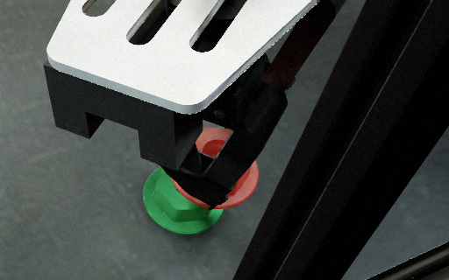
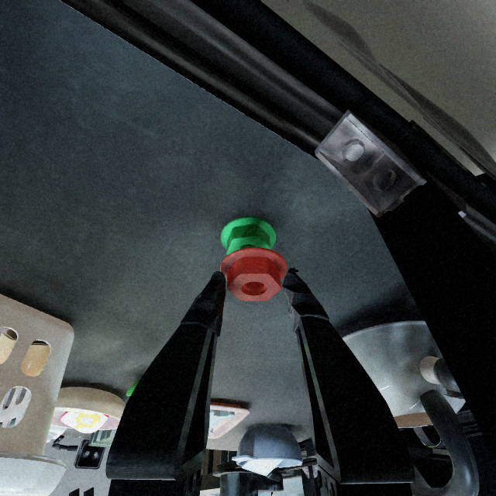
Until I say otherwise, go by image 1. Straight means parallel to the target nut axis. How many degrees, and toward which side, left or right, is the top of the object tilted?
3 degrees, left
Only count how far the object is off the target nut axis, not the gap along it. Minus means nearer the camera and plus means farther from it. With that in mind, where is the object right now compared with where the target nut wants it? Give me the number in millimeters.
-4 mm
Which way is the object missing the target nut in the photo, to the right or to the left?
It's missing it to the right.
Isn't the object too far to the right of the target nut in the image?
Yes
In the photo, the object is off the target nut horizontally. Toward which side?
The right side
